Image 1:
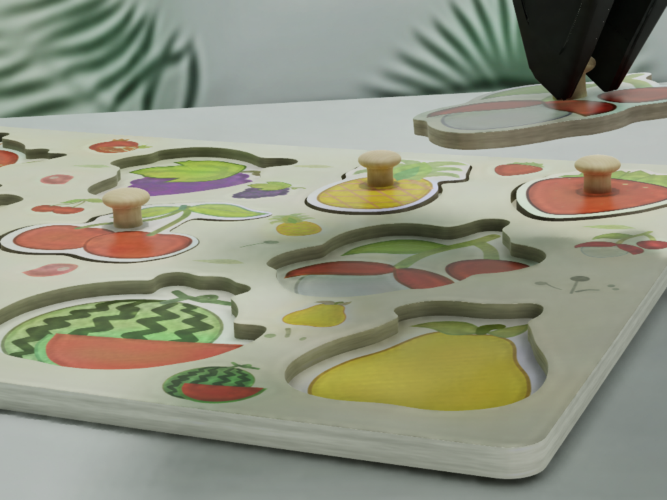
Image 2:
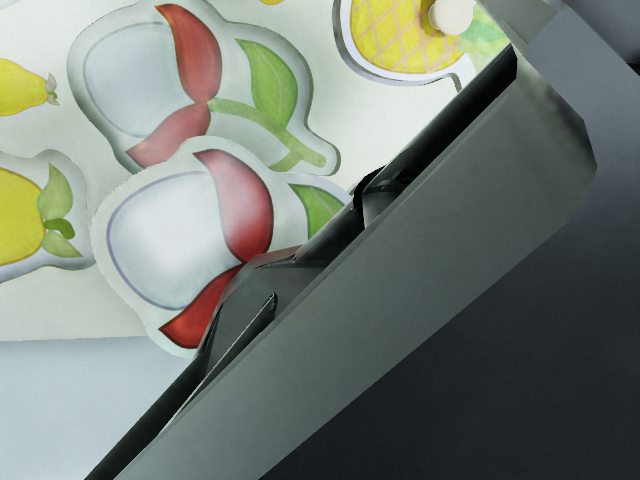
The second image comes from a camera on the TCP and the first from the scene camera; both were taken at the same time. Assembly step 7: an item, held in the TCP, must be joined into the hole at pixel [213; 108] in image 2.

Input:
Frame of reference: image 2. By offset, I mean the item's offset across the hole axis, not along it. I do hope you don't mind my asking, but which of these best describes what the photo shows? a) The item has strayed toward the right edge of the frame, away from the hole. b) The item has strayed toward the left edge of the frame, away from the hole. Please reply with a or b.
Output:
a

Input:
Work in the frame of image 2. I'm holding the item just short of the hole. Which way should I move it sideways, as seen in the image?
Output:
Left.

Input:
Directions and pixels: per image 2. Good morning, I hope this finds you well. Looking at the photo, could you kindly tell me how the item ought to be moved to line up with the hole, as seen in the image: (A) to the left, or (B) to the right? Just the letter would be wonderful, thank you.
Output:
A

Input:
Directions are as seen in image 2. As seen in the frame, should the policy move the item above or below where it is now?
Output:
Above

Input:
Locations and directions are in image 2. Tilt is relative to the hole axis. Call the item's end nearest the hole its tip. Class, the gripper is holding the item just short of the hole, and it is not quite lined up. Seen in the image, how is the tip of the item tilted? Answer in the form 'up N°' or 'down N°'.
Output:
down 5°
